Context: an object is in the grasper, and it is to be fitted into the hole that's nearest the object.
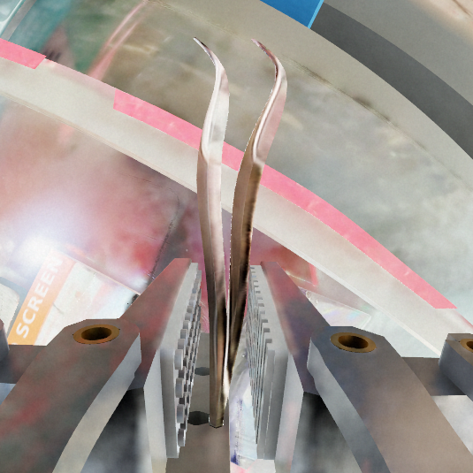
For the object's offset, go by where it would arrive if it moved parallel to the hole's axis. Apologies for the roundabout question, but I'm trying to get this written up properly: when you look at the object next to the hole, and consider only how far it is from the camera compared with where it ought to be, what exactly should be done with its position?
Move it farther from the camera
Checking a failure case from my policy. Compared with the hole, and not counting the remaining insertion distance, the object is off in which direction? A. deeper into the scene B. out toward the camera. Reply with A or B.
B
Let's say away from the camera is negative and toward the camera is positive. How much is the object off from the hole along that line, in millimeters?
+6 mm
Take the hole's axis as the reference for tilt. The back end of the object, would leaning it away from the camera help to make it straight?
Yes
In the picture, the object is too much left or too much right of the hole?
Too much right
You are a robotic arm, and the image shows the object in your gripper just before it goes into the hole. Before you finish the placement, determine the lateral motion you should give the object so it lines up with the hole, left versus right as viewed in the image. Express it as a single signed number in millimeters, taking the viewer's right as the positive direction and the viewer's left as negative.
-7 mm
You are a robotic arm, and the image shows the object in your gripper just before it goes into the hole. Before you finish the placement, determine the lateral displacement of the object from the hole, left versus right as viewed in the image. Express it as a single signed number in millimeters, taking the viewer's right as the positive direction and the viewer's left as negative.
+7 mm
